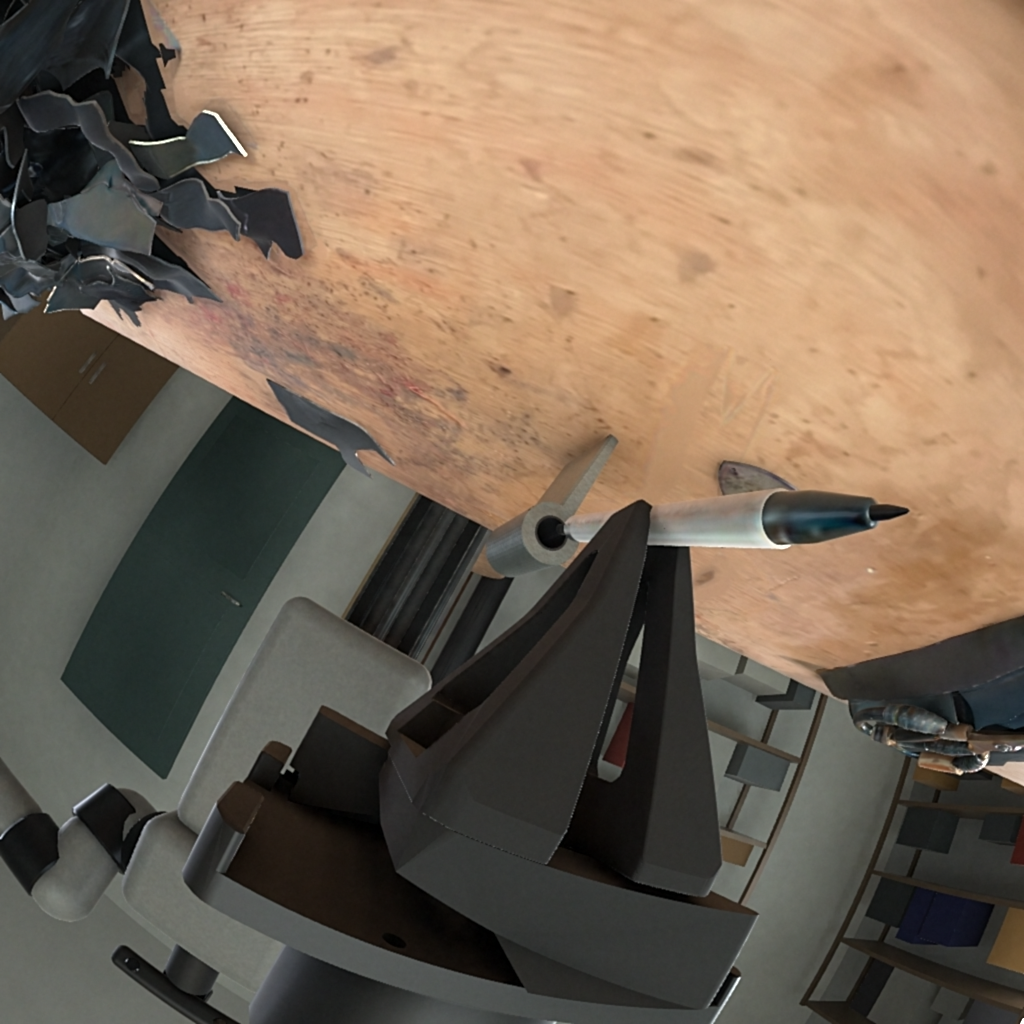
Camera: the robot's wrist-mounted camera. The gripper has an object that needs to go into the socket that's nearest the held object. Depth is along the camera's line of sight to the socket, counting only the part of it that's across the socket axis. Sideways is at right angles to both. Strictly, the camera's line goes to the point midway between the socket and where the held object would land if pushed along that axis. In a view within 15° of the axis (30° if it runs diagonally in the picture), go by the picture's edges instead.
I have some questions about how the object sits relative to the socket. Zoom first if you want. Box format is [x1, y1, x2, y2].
[510, 460, 630, 580]
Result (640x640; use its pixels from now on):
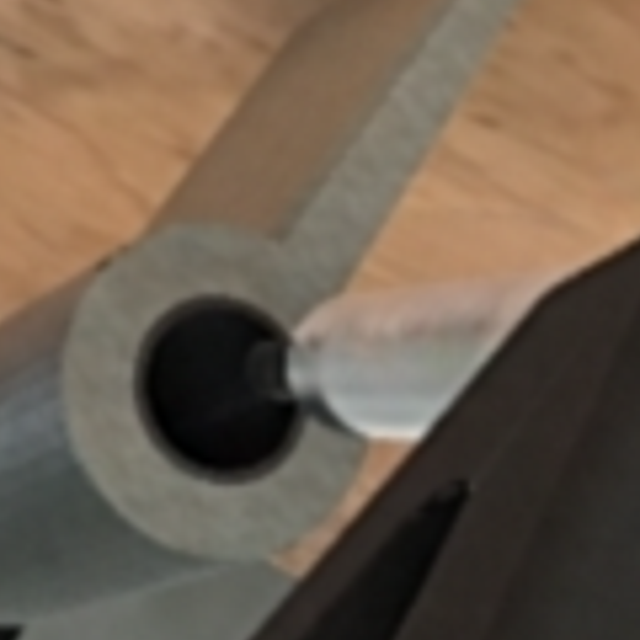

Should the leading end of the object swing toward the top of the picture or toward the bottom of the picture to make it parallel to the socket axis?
Down

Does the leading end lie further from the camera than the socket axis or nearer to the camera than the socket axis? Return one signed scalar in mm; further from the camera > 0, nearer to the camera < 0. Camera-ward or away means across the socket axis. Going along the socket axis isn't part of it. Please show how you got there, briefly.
Leading end at (269, 369), socket at (222, 389)
Gap along the axis ≈ 2.3 mm
Pushed straight in, it lands at (256, 374)
Its miss has a component of 36.9 px further from the camera
Scale that way ≈ 12.33 px/mm
Offset = 36.9 / 12.33 = 3.0 mm
Final answer: 3.0

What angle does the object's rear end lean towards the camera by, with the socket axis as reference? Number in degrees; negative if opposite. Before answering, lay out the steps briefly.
Leading end at (269, 369)
30 mm back along its center line: (405, 363)
If it were straight, that would be at (473, 279)
The difference has a component of 89.1 px nearer to the camera
At about 13.84 px/mm, that's 89.1 / 13.84 = 6.4 mm
Its rear end leans asin(6.4 / 30) = 12° that way, so its leading end points further from the camera
Final answer: 12
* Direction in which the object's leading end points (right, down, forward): [-0.18, 0.04, 0.98]
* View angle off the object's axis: 16°
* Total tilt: 14°
